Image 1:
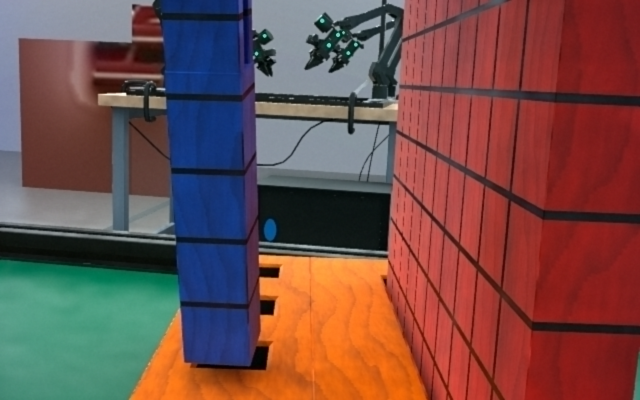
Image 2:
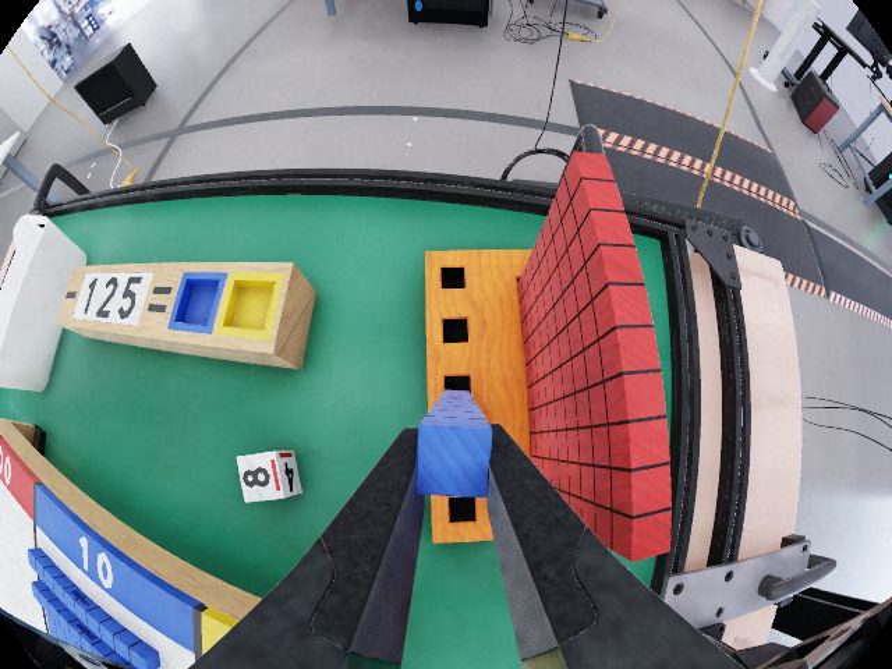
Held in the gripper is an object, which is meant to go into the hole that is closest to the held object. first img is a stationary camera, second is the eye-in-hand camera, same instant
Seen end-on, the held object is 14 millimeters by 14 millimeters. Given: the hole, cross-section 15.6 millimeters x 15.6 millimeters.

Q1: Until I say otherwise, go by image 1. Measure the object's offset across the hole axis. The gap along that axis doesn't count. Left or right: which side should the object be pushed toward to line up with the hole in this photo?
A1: right

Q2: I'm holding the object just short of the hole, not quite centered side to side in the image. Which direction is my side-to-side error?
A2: Leftward.

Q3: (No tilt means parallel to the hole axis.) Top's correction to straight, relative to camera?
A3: 10° away from the camera.

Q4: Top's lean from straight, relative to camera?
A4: 10° toward the camera.

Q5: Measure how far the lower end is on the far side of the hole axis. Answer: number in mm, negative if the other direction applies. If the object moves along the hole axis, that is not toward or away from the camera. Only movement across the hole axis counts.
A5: -9

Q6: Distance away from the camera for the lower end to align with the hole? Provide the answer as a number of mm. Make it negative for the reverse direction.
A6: 9

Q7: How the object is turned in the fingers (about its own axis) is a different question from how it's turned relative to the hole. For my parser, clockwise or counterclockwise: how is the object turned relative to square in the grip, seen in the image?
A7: clockwise

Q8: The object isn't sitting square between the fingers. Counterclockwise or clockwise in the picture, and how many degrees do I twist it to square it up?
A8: Counterclockwise, 6°

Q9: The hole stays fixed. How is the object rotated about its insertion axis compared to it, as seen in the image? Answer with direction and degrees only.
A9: clockwise 5 degrees

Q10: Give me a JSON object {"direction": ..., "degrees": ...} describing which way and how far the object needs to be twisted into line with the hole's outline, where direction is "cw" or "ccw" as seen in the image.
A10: {"direction": "ccw", "degrees": 5}

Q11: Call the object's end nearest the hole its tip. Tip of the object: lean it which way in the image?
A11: Left

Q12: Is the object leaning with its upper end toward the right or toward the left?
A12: Its upper end is leaning toward the left.
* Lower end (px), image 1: [223, 347]
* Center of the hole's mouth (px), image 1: [234, 353]
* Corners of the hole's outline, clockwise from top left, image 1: [203, 339], [271, 341], [267, 369], [192, 366]
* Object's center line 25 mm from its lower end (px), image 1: [219, 240]
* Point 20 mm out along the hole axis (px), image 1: [236, 269]
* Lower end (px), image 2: [456, 402]
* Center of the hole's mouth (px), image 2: [457, 388]
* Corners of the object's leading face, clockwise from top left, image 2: [444, 389], [469, 391], [467, 415], [443, 413]
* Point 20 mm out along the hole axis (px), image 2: [459, 383]
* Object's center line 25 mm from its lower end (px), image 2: [456, 406]
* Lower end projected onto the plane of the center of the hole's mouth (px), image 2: [456, 403]
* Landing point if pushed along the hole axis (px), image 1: [223, 369]

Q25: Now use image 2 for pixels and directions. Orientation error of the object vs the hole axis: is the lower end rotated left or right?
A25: Right

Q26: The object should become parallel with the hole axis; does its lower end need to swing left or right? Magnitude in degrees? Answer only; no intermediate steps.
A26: Left, 2 deg
